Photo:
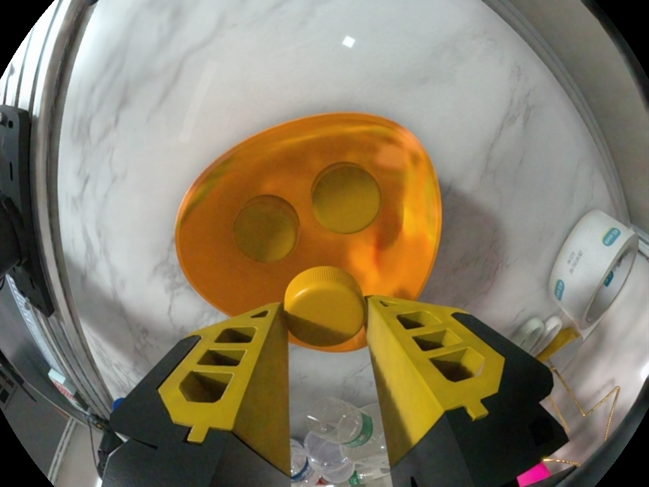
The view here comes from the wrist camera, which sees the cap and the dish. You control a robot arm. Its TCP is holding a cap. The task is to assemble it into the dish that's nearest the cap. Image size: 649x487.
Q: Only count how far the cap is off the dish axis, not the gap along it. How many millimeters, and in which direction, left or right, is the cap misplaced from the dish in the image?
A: 0.9 mm, right
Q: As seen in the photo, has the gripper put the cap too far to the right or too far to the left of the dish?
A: It has put it too far to the right.
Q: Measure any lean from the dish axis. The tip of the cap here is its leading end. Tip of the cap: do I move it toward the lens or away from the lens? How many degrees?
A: Toward the lens, 6°
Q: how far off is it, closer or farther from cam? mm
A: farther, 13.0 mm
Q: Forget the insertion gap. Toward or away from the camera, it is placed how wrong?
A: Too far away from the camera
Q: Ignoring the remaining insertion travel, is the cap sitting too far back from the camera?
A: Yes.
